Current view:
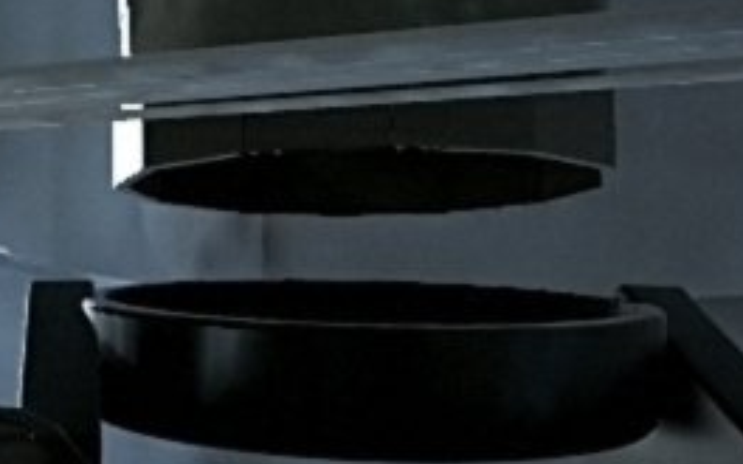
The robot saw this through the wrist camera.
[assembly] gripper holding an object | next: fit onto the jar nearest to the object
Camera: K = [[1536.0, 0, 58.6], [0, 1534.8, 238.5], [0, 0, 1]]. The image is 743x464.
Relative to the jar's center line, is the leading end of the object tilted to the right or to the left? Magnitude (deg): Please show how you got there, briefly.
Leading end at (361, 298)
10 mm back along its center line: (360, 394)
If it were straight, that would be at (361, 395)
The difference has a component of 1.8 px to the left
At about 9.84 px/mm, that's 1.8 / 9.84 = 0.2 mm
Its tail end leans asin(0.2 / 10) = 1° that way, so its leading end points to the right
=> 1° right

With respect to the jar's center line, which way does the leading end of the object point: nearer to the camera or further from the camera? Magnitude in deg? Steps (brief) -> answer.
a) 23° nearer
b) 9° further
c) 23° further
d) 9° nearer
If it were straight, the object would be seen about 86° from end-on
It's seen about 95° from end-on
Its tail end leans 95 - 86 = 9° further from the camera, so its leading end points nearer to the camera
=> d

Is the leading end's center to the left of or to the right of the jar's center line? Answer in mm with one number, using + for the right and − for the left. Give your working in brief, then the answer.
Leading end at (361, 298), jar at (360, 189)
Gap along the axis ≈ 11.8 mm
Pushed straight on, it lands at (361, 186)
Its miss has a component of 1.0 px to the right
Scale that way ≈ 9.68 px/mm
Offset = 1.0 / 9.68 = 0.1 mm
=> 0.1
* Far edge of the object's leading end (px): (362, 279)
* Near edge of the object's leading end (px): (361, 326)
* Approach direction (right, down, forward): [0.02, -0.99, 0.10]
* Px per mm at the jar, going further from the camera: 1.3
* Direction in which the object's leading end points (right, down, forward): [0.01, -1.00, -0.05]
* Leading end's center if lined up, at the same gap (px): (360, 300)
